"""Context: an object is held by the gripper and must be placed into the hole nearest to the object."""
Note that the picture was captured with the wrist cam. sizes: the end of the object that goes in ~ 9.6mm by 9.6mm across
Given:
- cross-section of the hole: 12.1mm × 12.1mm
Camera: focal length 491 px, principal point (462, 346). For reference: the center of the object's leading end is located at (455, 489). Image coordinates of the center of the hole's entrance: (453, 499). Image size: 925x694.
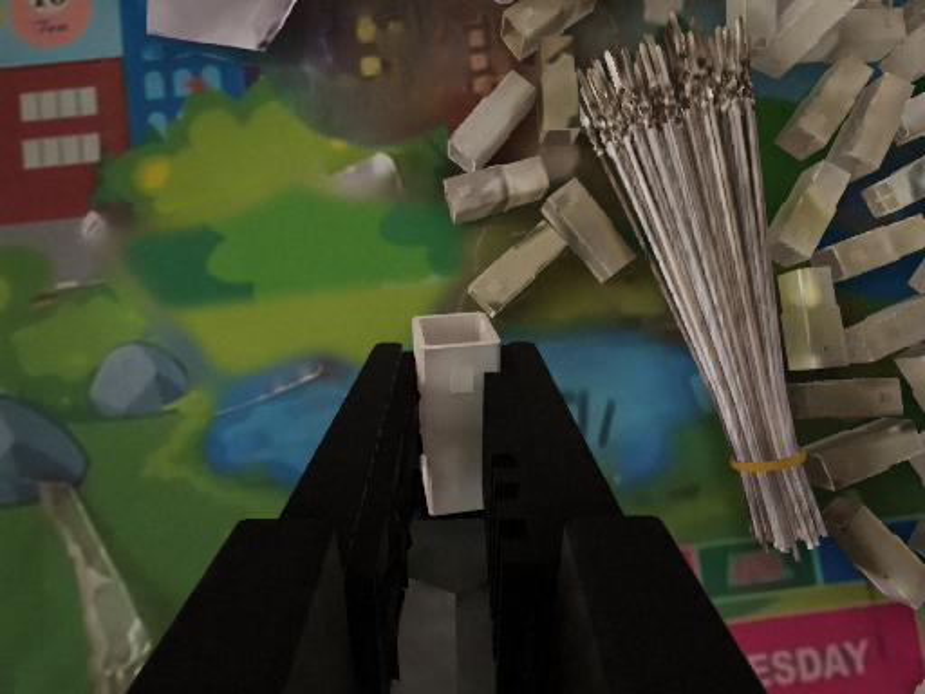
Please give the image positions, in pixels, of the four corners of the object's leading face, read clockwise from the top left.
(422, 473), (478, 466), (491, 507), (429, 516)
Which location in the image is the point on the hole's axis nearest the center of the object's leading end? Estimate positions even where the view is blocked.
(453, 483)
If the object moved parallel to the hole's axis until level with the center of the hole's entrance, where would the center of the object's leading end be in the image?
(455, 506)
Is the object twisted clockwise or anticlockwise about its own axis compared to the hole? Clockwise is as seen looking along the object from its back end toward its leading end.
Anticlockwise
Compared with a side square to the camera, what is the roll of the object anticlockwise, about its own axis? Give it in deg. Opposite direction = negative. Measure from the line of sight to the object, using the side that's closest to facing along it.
9
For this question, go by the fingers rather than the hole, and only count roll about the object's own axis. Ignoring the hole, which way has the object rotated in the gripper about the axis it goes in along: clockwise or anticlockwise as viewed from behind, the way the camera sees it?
anticlockwise
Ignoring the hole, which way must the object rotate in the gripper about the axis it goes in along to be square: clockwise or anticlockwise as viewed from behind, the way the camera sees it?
clockwise
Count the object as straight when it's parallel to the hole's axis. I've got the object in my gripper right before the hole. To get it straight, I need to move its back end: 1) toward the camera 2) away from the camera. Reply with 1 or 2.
2
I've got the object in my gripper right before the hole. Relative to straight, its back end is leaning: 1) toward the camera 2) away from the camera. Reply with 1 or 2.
1
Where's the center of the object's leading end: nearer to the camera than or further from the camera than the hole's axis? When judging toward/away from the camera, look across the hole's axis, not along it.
Nearer
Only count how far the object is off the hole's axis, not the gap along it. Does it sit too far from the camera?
No.
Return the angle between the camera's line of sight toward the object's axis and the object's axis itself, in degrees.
47
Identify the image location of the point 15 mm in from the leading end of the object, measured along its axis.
(454, 404)
